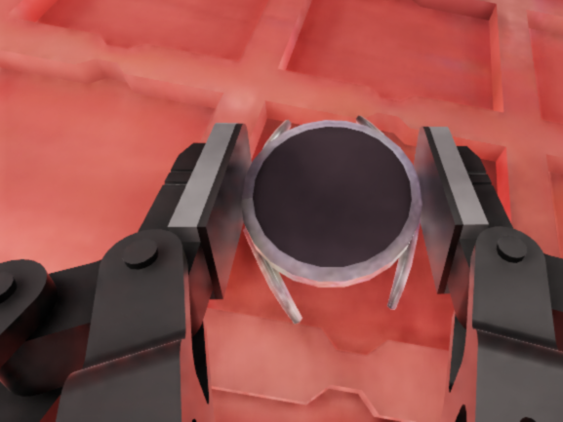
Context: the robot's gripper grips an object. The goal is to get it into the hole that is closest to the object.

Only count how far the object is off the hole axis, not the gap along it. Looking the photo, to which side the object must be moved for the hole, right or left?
Right

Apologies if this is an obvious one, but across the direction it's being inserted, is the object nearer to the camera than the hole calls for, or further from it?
nearer
